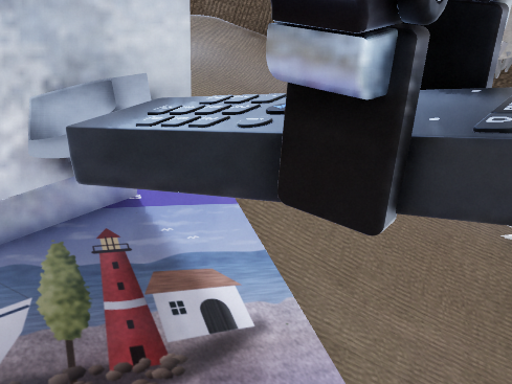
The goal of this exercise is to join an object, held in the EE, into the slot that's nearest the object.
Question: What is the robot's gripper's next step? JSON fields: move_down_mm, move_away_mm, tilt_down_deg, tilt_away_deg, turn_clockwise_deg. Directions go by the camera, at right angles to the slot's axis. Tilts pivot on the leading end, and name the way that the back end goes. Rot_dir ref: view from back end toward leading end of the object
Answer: {"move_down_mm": -4.8, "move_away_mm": -10.7, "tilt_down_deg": 13, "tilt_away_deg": 1, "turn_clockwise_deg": 0}
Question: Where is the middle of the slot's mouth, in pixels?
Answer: [94, 117]
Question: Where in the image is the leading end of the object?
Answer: [119, 142]
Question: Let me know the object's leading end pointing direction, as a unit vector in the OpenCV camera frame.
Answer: [-0.72, -0.01, 0.69]
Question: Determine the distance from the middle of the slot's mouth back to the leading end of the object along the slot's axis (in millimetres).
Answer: 3.6
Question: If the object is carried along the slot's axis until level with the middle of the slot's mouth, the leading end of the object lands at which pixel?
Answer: [113, 140]
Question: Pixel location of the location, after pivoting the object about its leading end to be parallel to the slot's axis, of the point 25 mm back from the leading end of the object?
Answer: [168, 162]
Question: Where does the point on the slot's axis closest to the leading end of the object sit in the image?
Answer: [101, 119]
